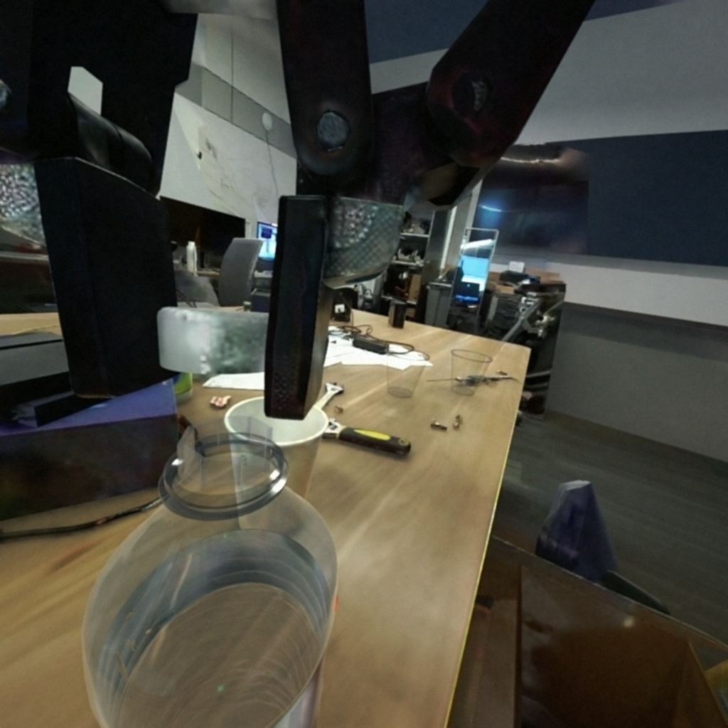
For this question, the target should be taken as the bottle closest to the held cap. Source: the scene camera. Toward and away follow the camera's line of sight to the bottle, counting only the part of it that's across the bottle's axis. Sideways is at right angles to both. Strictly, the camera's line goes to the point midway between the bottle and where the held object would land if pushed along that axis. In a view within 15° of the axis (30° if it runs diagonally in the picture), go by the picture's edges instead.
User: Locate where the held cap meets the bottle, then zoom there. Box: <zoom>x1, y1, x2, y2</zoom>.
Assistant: <zoom>80, 290, 320, 530</zoom>
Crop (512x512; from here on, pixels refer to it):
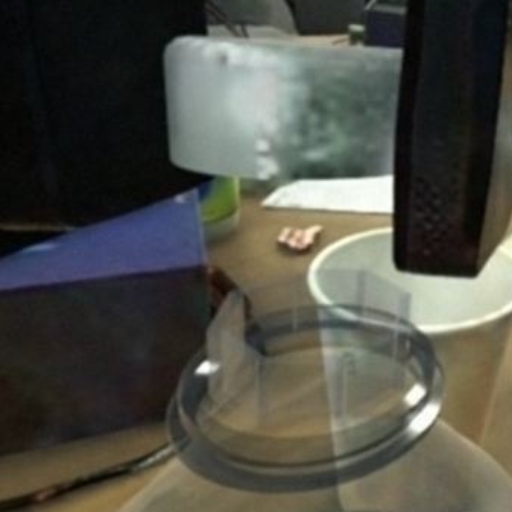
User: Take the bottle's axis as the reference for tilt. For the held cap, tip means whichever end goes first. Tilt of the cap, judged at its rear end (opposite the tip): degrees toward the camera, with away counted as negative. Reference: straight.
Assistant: -9°
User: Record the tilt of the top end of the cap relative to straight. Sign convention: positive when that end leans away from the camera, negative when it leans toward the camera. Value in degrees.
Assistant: 9°
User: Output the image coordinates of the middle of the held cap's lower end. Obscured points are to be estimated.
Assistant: [317, 155]
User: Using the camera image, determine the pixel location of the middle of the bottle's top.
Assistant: [317, 310]
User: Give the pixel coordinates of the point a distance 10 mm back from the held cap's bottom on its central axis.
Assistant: [317, 58]
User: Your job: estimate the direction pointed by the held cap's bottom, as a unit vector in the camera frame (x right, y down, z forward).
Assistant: [-0.07, 0.99, 0.15]
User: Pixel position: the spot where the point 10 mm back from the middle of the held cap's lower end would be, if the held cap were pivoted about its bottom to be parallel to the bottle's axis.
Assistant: [318, 60]
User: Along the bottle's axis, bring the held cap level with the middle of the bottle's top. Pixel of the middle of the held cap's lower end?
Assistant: [314, 310]
